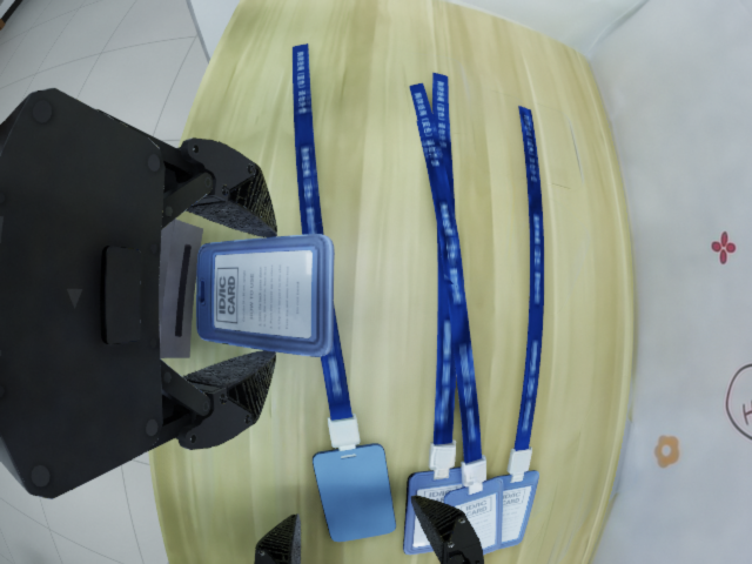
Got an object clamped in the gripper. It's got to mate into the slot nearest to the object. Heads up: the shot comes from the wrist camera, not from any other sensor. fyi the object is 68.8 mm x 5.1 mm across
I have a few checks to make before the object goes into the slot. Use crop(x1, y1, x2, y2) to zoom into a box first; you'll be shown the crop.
crop(60, 170, 340, 450)
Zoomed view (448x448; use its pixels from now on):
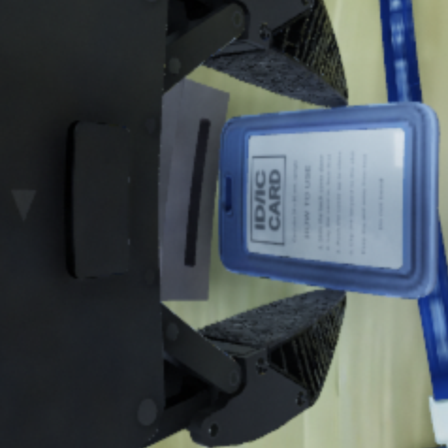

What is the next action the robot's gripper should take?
Tilt the object's rear end 4.0° toward the viewer, pivoting on its leading end. Twist it 6.8° clockwise, as seen from its rear end. Shift the object 1 mm toward the top of the picture and 4 mm toward the viewer. Then slide it straight in.
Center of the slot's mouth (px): (195,191)
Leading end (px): (221,194)
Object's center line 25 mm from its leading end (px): (258,195)
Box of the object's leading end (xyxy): [217, 127, 227, 261]
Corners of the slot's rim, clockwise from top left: (200,117), (210,119), (194,267), (184,266)
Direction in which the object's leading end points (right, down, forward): [-0.94, -0.01, 0.33]
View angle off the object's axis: 39.9°
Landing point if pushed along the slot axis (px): (202,193)
